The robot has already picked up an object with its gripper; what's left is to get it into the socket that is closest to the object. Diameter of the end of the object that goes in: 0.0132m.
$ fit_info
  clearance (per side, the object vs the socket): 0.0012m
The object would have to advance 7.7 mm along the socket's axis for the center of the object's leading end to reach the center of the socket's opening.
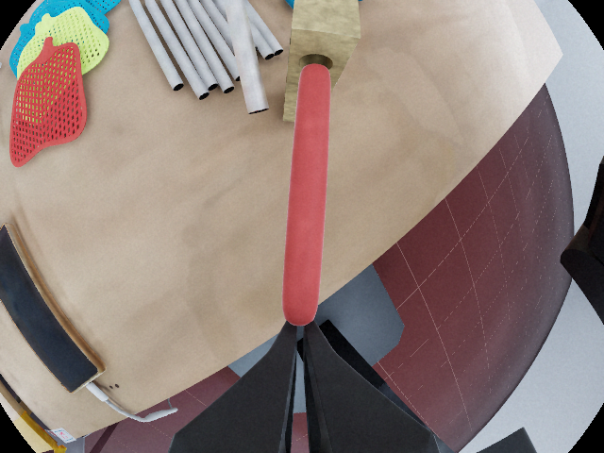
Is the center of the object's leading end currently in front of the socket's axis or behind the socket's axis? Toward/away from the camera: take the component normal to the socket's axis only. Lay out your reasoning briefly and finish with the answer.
Leading end at (315, 70), socket at (315, 63)
Gap along the axis ≈ 7.7 mm
Pushed straight in, it lands at (316, 56)
Its miss has a component of 6.7 px toward the viewer
Scale that way ≈ 1.21 px/mm
Offset = 6.7 / 1.21 = 5.5 mm
So: in front
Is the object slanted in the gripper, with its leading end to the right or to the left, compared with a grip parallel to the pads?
right
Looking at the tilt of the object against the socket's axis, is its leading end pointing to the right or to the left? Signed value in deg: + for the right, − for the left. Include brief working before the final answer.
Leading end at (315, 70)
50 mm back along its center line: (308, 185)
If it were straight, that would be at (310, 186)
The difference has a component of 1.9 px to the left
At about 2.7 px/mm, that's 1.9 / 2.7 = 0.7 mm
Its tail end leans asin(0.7 / 50) = 1° that way, so its leading end points to the right
So: 1
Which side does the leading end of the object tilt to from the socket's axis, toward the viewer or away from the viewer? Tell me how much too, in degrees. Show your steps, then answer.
If it were straight, the object would be seen about 57° from end-on
It's seen about 54° from end-on
Its tail end leans 57 - 54 = 3° toward the viewer, so its leading end points away from the viewer
So: away, 3°
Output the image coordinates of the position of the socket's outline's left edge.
(297, 63)
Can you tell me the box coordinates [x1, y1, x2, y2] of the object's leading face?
[301, 62, 329, 78]
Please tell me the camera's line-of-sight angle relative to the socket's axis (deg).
56°
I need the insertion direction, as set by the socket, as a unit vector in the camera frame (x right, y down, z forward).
[0.05, -1.00, -0.08]
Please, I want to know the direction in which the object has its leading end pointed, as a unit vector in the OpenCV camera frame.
[0.07, -1.00, -0.01]
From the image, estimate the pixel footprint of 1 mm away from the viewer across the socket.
1.2
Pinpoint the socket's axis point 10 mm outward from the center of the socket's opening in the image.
(314, 81)
